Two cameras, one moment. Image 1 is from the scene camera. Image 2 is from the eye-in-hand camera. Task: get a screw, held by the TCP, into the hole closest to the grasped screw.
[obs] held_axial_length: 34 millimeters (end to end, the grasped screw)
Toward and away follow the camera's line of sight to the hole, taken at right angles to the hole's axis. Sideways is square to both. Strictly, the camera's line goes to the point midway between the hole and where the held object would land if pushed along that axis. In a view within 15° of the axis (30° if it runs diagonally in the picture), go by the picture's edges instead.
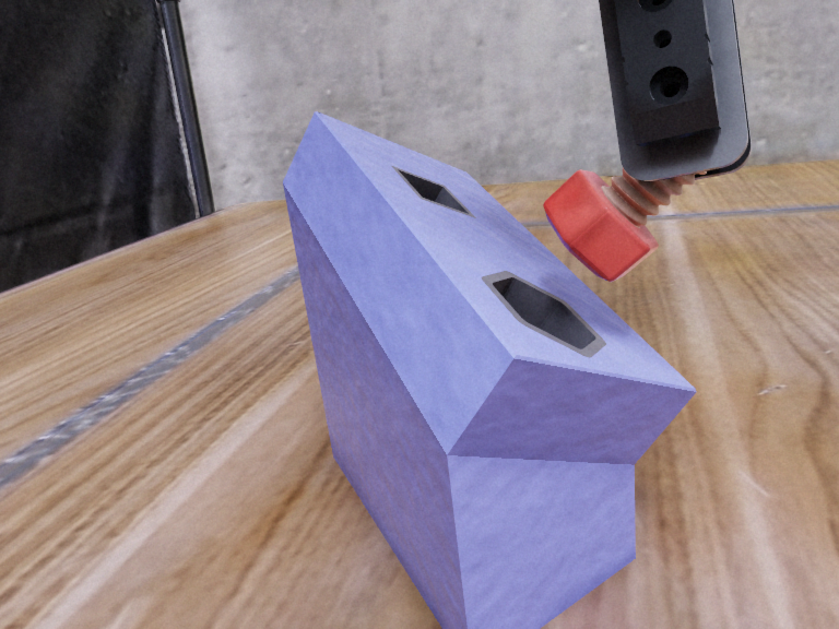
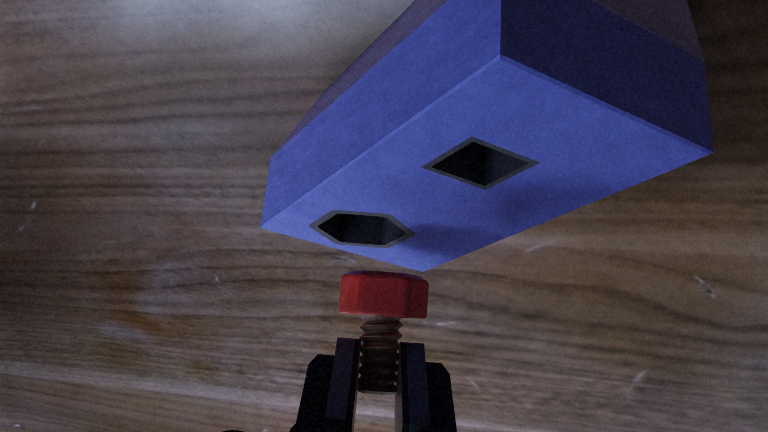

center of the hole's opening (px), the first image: (544, 311)
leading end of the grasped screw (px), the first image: (578, 245)
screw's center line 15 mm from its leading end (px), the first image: (631, 198)
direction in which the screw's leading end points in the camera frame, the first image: [-0.65, 0.62, 0.45]
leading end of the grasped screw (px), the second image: (385, 273)
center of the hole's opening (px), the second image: (361, 230)
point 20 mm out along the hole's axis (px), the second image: (356, 294)
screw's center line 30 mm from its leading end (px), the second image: (377, 380)
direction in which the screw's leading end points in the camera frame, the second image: [0.08, -0.99, 0.14]
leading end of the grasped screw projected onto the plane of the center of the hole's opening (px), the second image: (389, 227)
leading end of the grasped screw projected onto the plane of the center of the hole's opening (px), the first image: (543, 296)
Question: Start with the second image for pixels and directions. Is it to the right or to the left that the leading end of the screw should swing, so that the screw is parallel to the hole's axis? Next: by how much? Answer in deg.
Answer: 0 degrees
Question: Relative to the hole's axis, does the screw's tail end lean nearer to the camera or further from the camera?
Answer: further
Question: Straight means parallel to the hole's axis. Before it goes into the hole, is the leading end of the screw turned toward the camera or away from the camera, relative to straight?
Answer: toward
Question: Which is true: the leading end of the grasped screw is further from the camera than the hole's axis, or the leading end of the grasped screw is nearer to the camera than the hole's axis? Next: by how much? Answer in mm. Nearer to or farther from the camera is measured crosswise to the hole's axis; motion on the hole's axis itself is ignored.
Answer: nearer, 4 mm
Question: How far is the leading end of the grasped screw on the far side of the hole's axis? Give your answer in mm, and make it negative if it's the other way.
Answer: -4
